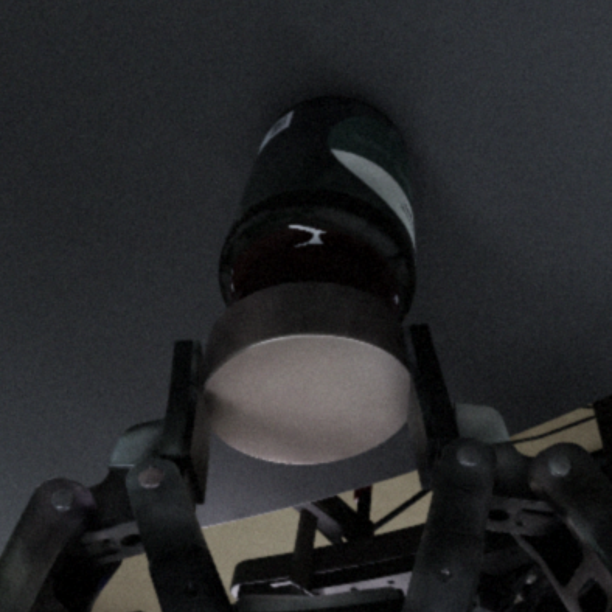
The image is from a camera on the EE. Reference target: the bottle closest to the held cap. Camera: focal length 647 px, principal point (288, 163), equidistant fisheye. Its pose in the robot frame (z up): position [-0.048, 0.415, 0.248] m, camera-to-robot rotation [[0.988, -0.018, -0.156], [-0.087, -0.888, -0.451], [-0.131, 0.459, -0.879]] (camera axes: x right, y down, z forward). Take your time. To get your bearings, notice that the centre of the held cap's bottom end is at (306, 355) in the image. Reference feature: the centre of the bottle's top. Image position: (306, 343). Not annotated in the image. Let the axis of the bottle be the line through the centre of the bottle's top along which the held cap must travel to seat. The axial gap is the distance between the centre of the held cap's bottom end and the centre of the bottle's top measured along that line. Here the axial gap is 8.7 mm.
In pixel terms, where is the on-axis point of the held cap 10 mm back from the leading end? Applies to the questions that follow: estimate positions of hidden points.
(307, 383)
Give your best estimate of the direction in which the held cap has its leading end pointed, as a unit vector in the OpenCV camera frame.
[-0.02, -0.52, 0.85]
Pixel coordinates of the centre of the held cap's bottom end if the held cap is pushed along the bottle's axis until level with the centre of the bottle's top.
(309, 334)
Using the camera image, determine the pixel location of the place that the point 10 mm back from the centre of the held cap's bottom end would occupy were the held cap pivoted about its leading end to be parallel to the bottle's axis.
(301, 382)
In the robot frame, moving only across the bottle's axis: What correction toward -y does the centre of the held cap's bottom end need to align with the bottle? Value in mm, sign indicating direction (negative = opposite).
3.7
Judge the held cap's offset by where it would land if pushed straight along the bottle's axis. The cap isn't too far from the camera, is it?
No, it isn't.
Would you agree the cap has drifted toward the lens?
Yes
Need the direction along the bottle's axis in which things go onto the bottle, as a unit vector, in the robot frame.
[0.00, 0.00, -1.00]
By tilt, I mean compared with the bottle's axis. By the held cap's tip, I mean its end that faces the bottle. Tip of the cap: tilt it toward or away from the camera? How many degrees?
Away, 3°
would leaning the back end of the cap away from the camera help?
no
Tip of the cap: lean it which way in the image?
Right
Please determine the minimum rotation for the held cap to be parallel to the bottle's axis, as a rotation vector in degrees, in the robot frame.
[-4, -9, 0]
